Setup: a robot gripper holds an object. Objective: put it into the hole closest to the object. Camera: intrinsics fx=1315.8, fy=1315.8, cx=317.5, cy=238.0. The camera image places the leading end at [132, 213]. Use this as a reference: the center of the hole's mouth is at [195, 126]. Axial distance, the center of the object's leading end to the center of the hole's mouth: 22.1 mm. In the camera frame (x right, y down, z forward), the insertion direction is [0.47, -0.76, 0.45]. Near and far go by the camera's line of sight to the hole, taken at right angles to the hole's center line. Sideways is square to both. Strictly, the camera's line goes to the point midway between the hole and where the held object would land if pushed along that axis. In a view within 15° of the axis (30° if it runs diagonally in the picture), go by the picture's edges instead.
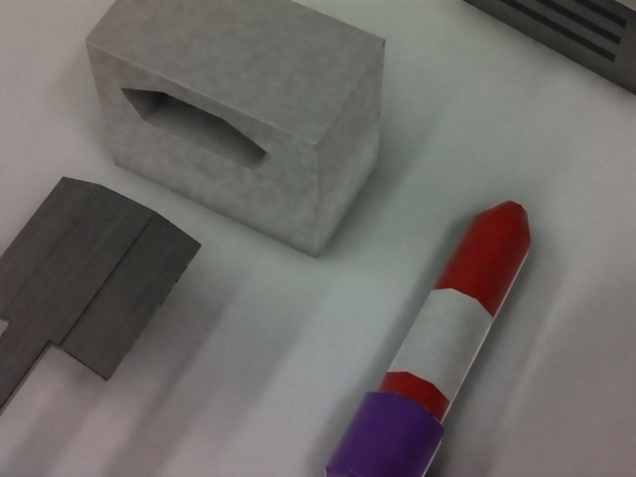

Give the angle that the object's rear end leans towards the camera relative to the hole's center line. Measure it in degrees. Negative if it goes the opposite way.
-1

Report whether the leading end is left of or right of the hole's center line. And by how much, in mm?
Left, 0.2 mm

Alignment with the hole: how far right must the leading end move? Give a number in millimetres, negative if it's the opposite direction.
+0.2
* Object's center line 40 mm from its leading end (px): [30, 352]

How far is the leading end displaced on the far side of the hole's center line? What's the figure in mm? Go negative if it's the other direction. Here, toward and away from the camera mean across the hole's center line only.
+10.7

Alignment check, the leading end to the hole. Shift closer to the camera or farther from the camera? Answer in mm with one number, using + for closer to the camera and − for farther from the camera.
+10.7

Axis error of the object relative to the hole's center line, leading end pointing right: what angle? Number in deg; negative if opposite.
+1
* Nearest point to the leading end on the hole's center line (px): [144, 198]
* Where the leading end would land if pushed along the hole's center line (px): [182, 142]
